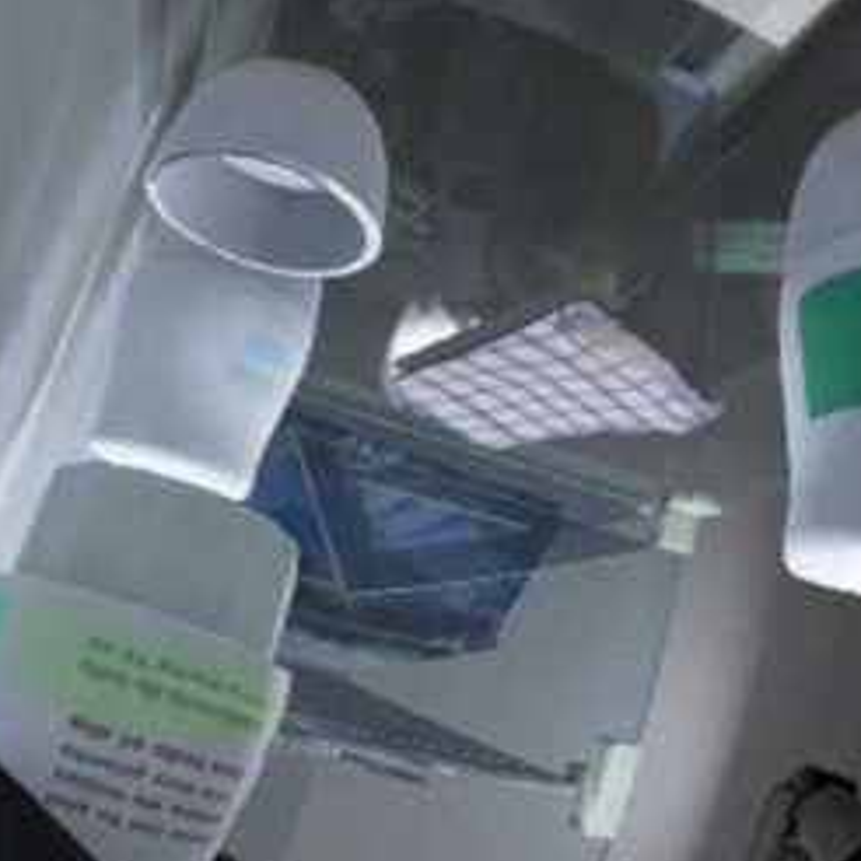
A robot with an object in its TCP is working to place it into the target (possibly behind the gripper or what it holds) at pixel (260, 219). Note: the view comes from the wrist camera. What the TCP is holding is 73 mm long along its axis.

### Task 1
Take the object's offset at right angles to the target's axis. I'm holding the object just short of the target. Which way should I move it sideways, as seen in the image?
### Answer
Left.
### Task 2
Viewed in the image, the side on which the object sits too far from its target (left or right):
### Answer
Right
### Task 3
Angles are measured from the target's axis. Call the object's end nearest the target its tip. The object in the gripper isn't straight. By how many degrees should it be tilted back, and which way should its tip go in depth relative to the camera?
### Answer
12.1°, tip toward the camera
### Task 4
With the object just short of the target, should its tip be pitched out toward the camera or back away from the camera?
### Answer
Out toward the camera
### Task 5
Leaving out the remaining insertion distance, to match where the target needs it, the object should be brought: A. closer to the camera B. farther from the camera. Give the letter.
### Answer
B
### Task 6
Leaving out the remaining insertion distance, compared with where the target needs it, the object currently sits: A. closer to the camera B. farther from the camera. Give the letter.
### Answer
A
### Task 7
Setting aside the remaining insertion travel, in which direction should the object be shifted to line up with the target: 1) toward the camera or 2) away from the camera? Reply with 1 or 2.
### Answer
2
